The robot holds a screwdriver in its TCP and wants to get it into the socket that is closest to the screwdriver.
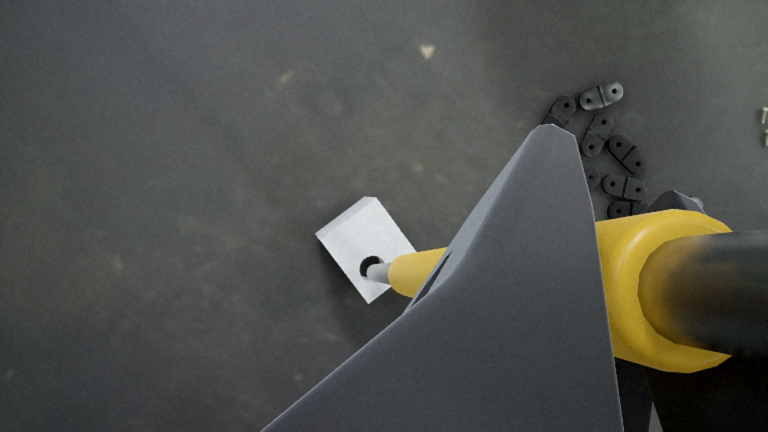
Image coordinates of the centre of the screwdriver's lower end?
[375, 272]
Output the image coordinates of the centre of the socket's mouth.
[372, 269]
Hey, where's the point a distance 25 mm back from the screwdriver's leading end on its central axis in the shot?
[381, 273]
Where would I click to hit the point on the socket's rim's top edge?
[372, 255]
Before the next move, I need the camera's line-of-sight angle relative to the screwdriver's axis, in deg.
5
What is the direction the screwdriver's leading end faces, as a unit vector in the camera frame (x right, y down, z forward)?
[-0.10, 0.08, 0.99]
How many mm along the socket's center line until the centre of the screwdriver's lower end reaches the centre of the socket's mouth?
Can't tell exactly from nearly end-on: roughly 1 to 29 mm. A side view would settle it.
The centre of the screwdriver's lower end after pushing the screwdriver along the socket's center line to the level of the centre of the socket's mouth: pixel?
[372, 270]
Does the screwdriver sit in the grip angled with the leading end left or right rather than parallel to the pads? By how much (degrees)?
1 degree left
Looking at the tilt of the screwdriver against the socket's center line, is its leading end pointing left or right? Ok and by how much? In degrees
3 degrees right
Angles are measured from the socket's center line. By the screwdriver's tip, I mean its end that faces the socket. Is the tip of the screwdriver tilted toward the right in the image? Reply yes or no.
yes
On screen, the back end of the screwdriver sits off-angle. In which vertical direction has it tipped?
Up
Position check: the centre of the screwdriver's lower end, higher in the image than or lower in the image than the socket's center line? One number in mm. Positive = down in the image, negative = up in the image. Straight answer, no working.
0.5
